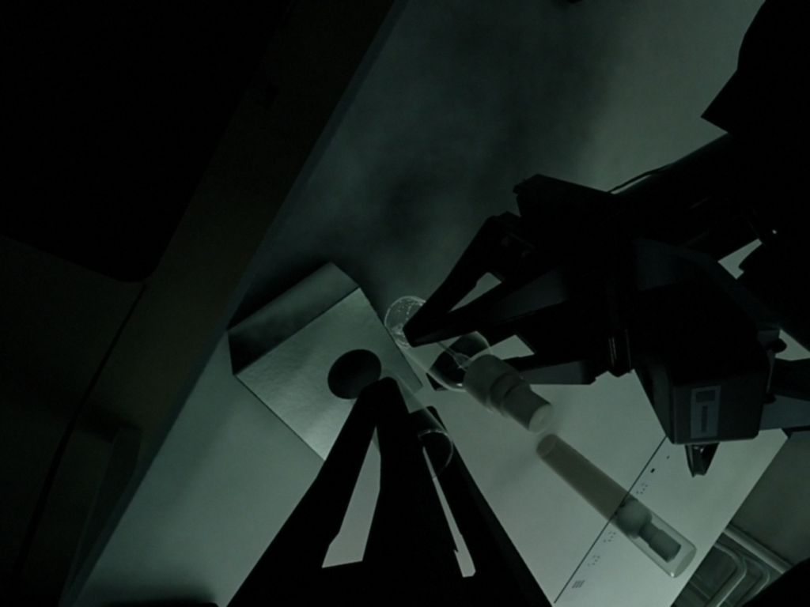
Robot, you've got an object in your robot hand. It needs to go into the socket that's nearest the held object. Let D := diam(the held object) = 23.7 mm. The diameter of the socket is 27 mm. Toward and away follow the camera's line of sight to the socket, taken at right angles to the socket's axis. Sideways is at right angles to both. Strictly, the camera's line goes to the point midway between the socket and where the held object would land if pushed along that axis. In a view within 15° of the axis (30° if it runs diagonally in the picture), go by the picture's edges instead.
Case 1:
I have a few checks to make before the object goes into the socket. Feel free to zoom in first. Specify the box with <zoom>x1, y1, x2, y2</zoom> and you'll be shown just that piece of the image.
<zoom>250, 280, 410, 440</zoom>
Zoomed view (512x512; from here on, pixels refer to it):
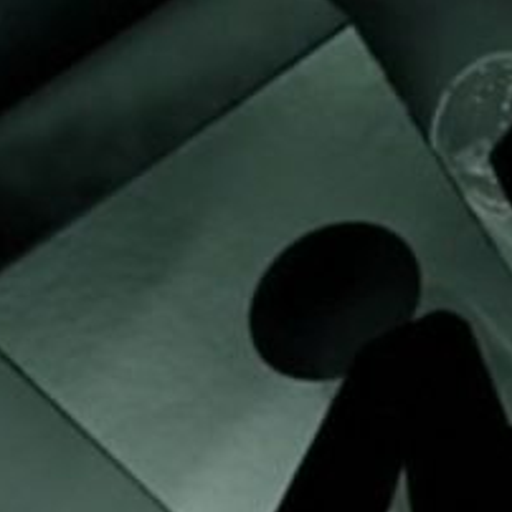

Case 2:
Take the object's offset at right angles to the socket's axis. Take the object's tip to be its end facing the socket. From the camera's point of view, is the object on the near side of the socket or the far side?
The near side.

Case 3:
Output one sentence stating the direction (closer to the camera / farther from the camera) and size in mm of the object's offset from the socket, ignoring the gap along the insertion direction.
The object is 3.1 mm closer to the camera.

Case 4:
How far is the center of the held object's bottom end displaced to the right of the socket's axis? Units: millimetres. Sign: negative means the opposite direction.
2.9

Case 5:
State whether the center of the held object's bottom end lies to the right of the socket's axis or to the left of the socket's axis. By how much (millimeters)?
2.9 mm right

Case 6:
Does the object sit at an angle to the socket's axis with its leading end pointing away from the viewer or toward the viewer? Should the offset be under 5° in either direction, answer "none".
none

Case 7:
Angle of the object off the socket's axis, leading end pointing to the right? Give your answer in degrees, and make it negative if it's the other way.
0

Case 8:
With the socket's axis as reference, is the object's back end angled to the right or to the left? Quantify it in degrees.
0°
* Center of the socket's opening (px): (337, 303)
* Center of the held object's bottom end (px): (407, 366)
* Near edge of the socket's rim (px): (294, 241)
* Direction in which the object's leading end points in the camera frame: [-0.45, -0.32, 0.84]
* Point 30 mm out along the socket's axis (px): (417, 419)
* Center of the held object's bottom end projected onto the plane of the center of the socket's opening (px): (344, 278)
